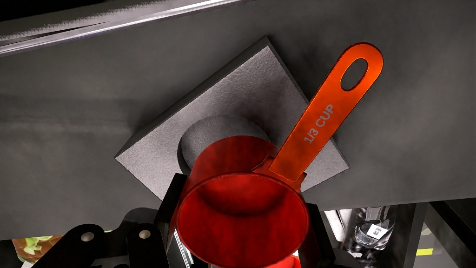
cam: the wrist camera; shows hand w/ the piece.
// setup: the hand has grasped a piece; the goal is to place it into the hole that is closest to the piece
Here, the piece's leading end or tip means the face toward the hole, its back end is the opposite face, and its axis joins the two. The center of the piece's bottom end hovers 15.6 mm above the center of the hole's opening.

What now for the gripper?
Move the piece 0.0115 m to the left and 0.0022 m toward the viewer. Then slide it straight in.
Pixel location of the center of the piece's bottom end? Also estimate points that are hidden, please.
(242, 177)
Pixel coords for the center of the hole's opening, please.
(225, 159)
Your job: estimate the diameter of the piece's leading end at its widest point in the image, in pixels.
98 px
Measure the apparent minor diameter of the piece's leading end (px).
80 px
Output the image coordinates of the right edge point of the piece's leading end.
(290, 180)
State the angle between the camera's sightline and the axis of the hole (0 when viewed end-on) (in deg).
33 deg
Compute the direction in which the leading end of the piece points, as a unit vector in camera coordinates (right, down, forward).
[0.01, -0.46, 0.89]
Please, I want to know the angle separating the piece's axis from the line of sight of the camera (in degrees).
37 deg
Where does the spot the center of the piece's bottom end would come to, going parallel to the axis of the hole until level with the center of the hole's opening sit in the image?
(242, 163)
